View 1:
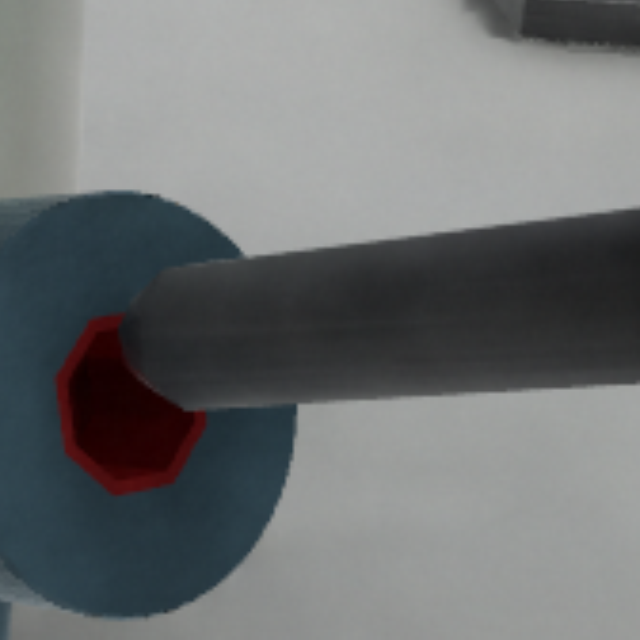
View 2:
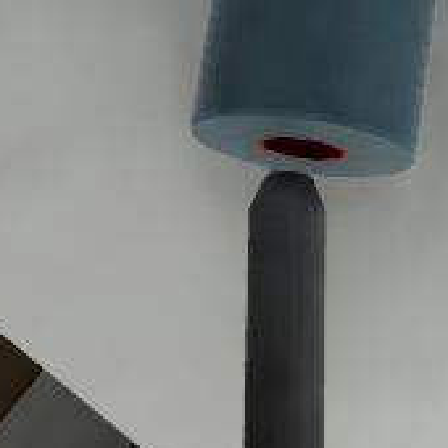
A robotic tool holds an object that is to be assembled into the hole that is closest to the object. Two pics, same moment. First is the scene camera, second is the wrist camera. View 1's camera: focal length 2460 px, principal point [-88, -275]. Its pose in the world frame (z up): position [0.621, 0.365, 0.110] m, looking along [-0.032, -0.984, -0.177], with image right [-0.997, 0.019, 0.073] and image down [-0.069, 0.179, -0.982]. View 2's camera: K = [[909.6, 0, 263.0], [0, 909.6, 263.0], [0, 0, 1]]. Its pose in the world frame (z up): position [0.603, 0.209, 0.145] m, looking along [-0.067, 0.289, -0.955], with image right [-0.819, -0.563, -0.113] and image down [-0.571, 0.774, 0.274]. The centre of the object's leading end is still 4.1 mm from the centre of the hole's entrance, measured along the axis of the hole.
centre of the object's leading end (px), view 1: [149, 339]
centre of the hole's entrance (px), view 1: [132, 401]
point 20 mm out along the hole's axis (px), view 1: [337, 412]
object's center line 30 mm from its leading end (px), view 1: [543, 302]
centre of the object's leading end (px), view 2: [288, 176]
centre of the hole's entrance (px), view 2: [302, 149]
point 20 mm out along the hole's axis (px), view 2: [275, 327]
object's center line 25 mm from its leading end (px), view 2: [284, 415]
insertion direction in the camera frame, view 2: [0.15, -0.98, 0.11]
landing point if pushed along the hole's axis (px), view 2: [293, 139]
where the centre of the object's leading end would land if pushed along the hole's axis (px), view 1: [112, 339]

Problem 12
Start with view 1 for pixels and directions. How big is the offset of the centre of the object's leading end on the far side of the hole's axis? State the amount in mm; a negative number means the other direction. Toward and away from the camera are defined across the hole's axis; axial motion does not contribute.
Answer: -1

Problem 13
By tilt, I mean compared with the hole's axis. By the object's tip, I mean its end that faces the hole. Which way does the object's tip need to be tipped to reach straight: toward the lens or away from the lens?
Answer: Away from the lens, by 7°.

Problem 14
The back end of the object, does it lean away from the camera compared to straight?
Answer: Yes

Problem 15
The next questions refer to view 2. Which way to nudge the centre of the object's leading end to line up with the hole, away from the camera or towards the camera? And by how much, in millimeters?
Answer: away, 4 mm

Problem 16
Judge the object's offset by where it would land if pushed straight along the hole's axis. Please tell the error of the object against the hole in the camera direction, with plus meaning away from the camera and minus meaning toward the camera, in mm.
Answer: -4 mm

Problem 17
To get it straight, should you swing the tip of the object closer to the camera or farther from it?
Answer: closer

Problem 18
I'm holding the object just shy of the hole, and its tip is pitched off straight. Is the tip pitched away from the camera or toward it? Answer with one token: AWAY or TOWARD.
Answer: AWAY

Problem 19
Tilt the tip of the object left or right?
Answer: Right
